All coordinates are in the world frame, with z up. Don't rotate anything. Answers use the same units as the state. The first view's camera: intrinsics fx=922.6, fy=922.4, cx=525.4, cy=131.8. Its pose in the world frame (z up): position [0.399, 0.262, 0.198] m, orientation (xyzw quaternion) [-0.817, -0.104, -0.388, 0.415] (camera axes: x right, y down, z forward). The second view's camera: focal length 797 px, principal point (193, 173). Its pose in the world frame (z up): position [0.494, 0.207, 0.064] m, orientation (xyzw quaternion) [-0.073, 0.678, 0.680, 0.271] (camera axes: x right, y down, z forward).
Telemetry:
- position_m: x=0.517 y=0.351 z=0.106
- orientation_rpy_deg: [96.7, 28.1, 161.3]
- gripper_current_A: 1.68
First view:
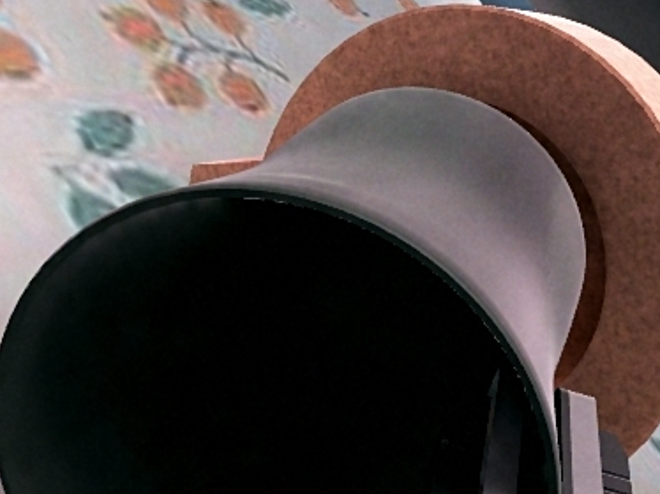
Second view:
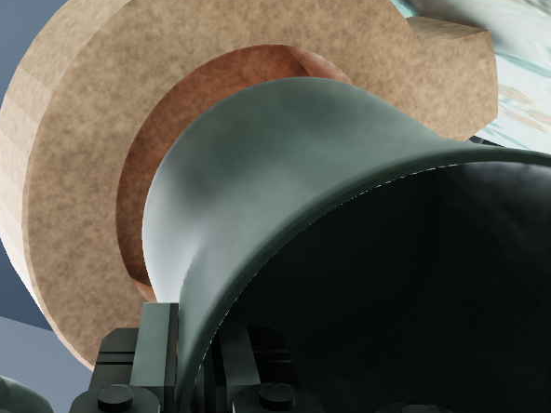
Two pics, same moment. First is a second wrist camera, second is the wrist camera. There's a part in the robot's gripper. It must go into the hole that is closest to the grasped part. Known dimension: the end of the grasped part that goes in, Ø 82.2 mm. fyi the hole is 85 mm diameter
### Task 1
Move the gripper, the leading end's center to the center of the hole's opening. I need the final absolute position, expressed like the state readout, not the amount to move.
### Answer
x=0.531 y=0.356 z=0.104
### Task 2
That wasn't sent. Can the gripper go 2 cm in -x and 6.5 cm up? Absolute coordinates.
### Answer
x=0.497 y=0.351 z=0.171
